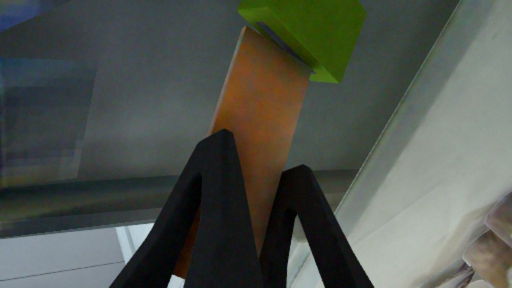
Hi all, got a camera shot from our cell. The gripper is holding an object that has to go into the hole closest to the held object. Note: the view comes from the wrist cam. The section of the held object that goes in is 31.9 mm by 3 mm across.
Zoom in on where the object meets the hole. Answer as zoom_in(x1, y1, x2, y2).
zoom_in(150, 0, 390, 240)
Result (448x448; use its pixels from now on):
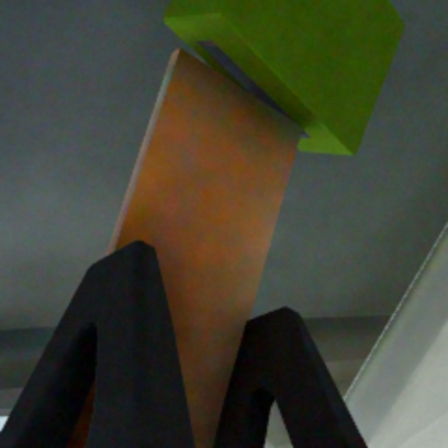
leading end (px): (240, 90)
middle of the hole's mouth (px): (258, 93)
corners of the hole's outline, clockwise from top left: (202, 46), (217, 45), (307, 134), (293, 133)
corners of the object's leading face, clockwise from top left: (172, 52), (180, 47), (303, 126), (293, 129)
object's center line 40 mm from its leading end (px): (183, 277)
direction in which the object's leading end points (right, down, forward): [0.28, -0.93, 0.24]

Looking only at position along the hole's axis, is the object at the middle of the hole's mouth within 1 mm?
yes
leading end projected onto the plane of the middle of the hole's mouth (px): (242, 87)
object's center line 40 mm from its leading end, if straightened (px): (164, 274)

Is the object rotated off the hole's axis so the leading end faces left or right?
left

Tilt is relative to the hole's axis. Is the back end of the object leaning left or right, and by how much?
Right, 5°

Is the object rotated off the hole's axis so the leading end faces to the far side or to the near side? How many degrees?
far side, 6°

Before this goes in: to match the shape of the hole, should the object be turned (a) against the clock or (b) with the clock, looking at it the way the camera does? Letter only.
b
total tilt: 8°
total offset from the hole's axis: 3.5 mm
